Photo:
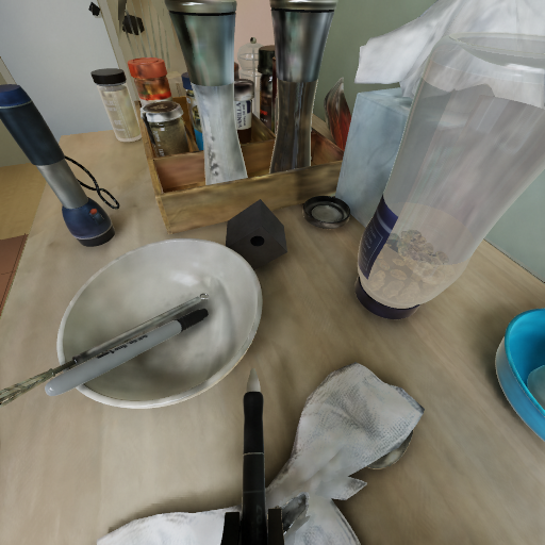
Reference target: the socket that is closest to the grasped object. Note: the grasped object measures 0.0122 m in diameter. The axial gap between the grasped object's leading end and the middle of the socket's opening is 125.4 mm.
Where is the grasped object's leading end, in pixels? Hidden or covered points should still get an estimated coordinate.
[253, 369]
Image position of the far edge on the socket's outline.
[257, 246]
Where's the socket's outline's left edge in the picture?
[250, 241]
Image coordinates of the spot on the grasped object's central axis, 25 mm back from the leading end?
[253, 412]
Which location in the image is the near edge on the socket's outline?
[257, 235]
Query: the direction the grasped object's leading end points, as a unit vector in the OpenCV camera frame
[-0.05, -0.75, 0.66]
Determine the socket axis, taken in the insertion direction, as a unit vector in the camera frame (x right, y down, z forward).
[-0.06, -0.75, 0.66]
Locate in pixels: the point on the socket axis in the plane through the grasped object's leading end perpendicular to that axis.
[261, 370]
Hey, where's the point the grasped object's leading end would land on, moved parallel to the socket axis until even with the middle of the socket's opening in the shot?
[251, 239]
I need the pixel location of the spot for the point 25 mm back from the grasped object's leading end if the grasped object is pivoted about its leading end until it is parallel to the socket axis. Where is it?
[253, 412]
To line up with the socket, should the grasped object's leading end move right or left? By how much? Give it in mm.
5.6 mm right
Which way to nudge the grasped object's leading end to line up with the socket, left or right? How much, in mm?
5.6 mm right
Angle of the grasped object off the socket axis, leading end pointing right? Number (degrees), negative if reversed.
0
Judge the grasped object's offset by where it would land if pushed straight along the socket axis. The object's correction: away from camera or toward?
Away from the camera.
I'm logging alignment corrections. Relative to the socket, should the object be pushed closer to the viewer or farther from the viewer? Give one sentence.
It should be pushed farther from the viewer.
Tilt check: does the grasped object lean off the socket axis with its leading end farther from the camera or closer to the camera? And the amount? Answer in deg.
0 degrees
